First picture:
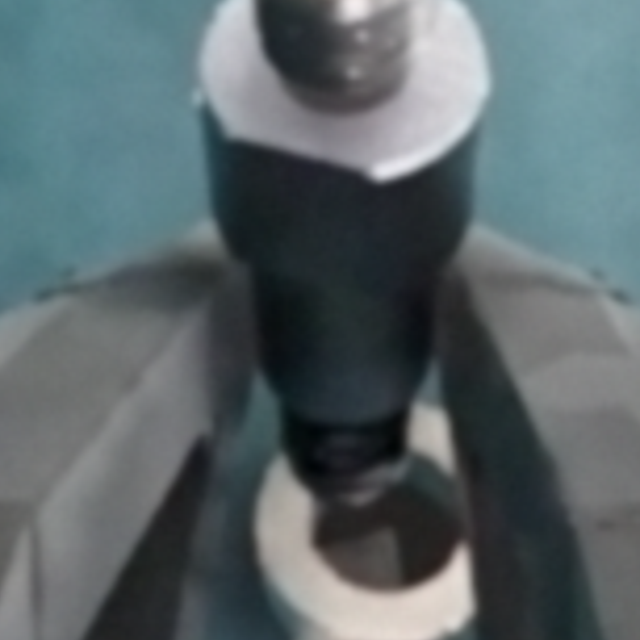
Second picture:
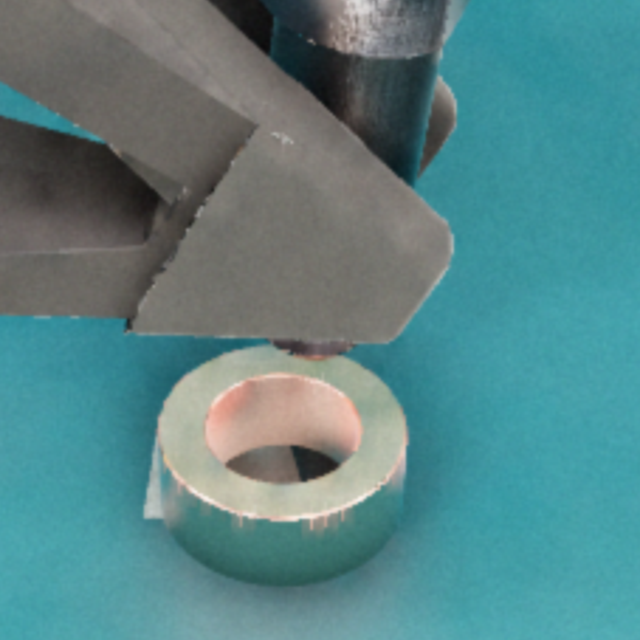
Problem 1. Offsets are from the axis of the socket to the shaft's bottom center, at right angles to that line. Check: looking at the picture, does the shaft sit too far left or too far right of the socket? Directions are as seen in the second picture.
Too far right

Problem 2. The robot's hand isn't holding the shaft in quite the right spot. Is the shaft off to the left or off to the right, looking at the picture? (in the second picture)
It's off to the right.

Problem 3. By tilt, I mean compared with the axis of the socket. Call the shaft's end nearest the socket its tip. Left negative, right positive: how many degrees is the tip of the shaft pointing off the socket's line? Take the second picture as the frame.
-6°

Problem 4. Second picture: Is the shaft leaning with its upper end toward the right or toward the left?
Its upper end is leaning toward the right.

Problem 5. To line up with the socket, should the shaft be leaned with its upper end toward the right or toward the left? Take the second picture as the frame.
Its upper end should be leaned toward the left.

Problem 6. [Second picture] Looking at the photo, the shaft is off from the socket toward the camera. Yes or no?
No

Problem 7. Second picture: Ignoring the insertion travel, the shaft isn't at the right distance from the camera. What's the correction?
Bring it closer to the camera.

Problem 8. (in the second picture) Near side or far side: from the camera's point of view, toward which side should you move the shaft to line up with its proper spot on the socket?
Near side
